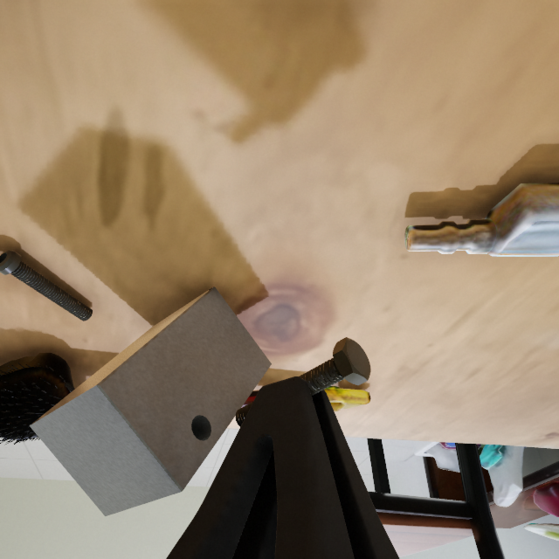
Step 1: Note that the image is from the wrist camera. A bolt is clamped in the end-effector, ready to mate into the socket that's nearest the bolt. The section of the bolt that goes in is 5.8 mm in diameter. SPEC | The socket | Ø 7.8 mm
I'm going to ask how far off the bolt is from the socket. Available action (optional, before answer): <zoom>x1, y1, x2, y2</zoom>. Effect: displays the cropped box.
<zoom>150, 350, 270, 470</zoom>
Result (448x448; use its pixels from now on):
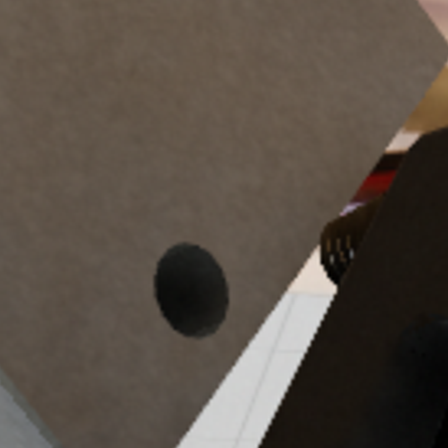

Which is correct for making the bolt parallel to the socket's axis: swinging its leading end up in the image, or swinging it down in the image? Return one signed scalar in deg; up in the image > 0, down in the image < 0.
4

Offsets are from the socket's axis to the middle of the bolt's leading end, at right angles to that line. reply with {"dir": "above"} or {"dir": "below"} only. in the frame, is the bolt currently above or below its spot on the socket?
{"dir": "below"}

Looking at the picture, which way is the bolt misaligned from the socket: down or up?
Down

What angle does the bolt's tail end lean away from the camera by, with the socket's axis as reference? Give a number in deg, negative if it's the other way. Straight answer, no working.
2
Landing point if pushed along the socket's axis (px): [162, 333]
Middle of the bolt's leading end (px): [344, 259]
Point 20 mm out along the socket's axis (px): [357, 220]
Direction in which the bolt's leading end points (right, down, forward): [-0.72, 0.50, 0.48]
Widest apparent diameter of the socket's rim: 98 px
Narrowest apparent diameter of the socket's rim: 72 px

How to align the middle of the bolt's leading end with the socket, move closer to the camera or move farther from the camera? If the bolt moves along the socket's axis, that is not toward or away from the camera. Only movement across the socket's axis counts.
Farther

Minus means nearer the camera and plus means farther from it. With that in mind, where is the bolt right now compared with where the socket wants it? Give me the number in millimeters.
-4.5 mm

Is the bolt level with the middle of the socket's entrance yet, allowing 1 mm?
No
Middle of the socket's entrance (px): [192, 290]
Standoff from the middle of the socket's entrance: 21.4 mm
